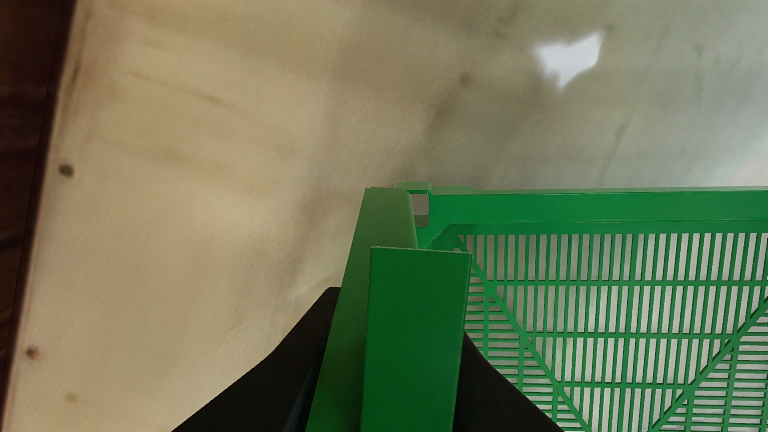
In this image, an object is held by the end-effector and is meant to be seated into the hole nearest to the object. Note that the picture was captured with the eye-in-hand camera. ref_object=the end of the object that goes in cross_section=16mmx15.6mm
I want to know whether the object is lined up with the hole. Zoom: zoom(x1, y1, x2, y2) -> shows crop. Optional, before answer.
zoom(310, 120, 470, 280)
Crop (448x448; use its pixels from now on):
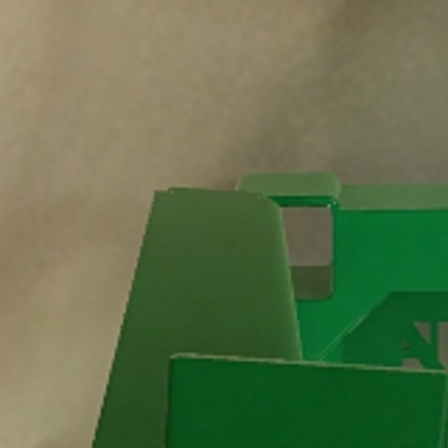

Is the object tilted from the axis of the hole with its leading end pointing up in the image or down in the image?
up

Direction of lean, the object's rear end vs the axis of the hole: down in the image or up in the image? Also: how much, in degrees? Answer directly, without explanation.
down, 3°

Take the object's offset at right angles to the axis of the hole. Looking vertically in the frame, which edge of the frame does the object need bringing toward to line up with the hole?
The bottom edge

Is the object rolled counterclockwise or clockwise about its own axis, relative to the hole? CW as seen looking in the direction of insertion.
clockwise

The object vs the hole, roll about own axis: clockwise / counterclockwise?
clockwise

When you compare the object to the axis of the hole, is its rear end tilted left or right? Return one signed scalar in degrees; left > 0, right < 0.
-4

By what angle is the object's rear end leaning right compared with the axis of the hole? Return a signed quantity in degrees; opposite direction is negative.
+4

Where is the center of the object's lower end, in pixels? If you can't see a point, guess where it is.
[216, 237]

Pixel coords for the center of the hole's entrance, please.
[284, 253]

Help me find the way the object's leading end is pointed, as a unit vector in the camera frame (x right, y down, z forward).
[0.02, -0.27, 0.96]

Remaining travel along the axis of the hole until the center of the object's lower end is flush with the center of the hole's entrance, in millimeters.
Hard to tell when looking along the axis: about 8 to 32 mm. A side view would help.

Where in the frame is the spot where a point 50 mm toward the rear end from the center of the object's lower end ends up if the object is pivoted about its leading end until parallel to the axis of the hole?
[182, 318]

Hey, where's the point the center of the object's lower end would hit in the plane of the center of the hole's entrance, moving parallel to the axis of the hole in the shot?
[221, 224]
